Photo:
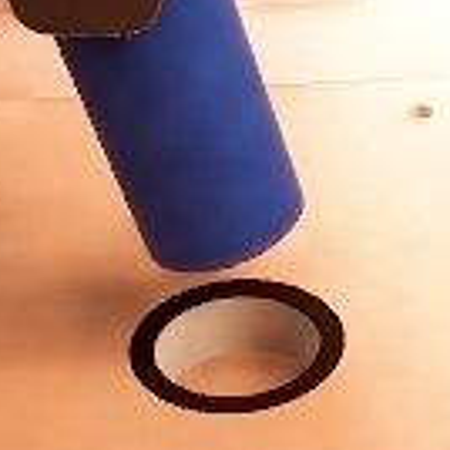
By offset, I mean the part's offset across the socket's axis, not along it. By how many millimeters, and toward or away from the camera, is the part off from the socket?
2.8 mm away from the camera.
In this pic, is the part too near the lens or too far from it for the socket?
Too far
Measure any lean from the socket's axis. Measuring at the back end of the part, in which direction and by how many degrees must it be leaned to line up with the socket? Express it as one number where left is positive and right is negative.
-14°
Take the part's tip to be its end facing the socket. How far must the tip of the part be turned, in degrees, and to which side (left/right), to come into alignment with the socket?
14 degrees, left
